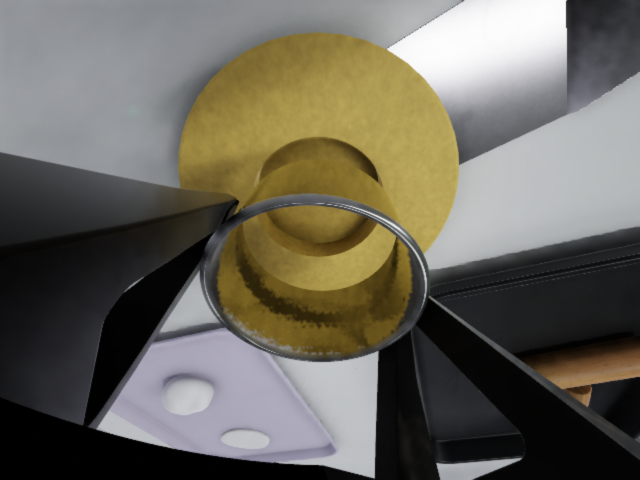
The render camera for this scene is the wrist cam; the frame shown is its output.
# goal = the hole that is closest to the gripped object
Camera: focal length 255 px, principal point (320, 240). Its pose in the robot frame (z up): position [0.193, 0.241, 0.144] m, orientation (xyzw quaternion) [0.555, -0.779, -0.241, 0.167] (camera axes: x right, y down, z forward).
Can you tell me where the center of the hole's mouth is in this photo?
(318, 205)
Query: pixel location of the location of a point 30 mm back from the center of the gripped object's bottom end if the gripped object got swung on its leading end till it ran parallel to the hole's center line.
(317, 286)
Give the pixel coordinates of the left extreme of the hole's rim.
(253, 203)
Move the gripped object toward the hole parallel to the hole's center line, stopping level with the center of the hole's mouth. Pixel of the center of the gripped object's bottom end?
(319, 207)
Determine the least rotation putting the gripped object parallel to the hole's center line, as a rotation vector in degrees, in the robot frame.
[2, 0, 0]
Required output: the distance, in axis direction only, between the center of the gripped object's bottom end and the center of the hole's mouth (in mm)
28 mm
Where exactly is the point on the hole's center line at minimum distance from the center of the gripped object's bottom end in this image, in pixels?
(317, 234)
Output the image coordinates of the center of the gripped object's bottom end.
(318, 236)
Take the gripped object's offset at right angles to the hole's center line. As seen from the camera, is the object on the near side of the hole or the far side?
far
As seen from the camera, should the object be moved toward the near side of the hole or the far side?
near
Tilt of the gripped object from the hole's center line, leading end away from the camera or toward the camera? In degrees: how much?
0 degrees
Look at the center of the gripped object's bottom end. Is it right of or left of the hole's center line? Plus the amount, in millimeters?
Right, 1 mm
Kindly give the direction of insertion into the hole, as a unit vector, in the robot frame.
[0.00, 0.00, -1.00]
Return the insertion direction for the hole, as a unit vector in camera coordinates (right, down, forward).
[0.01, -0.56, 0.83]
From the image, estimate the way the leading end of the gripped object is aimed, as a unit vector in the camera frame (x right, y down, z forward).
[0.05, -0.57, 0.82]
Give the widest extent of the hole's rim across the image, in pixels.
131 px
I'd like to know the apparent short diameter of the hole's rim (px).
119 px
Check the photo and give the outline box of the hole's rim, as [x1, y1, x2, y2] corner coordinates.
[252, 137, 383, 256]
